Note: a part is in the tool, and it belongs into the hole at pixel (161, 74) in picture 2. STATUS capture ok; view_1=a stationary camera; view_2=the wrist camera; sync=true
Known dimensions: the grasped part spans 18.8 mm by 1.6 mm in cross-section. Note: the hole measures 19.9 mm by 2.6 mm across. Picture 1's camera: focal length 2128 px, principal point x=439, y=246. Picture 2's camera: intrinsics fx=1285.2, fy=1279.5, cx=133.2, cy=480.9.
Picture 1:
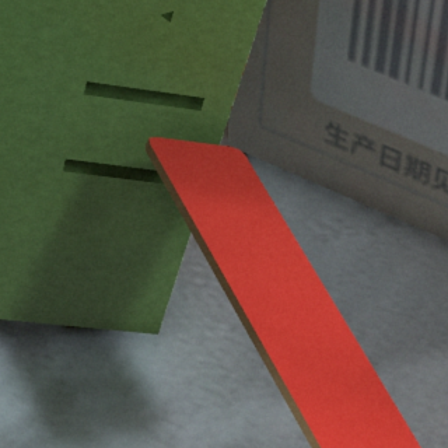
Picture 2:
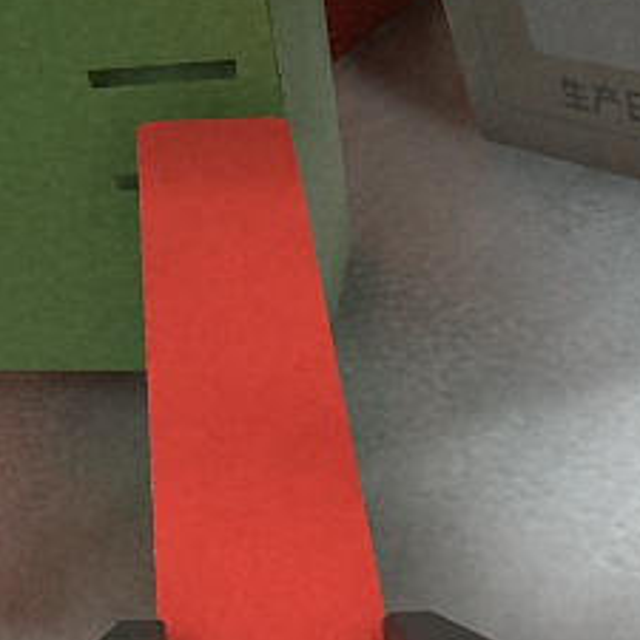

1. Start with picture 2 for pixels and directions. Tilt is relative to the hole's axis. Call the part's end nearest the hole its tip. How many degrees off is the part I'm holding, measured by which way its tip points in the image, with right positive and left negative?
-14°
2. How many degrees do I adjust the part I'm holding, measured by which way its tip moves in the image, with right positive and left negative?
14°
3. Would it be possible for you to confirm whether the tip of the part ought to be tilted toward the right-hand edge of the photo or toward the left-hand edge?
It ought to be tilted toward the right-hand edge.
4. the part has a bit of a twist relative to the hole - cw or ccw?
cw
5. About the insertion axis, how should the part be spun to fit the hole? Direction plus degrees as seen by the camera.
CCW 11°
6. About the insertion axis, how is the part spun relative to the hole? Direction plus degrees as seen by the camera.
CW 11°
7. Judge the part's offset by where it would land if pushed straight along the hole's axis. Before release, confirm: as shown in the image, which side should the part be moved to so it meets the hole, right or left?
Left
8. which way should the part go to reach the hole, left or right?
left
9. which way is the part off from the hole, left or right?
right
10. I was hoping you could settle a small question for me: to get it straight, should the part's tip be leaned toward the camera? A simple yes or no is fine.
Yes
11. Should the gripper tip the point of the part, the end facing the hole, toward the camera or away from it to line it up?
Toward the camera
